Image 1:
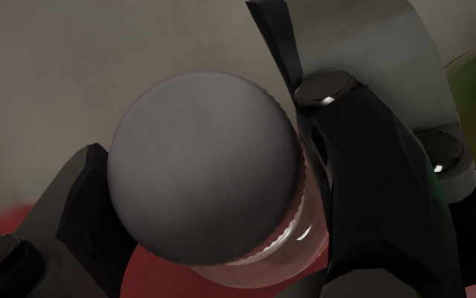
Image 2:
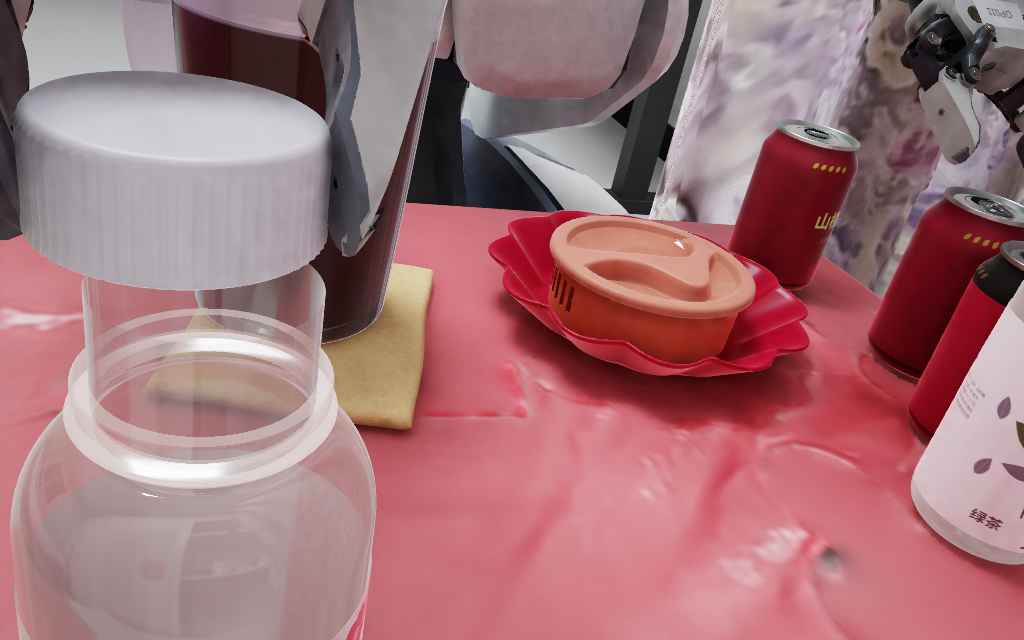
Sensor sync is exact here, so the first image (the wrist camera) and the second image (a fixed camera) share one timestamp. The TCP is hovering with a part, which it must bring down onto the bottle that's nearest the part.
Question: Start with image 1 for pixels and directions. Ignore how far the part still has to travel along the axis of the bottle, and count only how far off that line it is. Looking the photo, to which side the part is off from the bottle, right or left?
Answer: Right
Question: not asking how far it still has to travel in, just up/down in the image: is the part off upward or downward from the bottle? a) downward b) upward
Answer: b
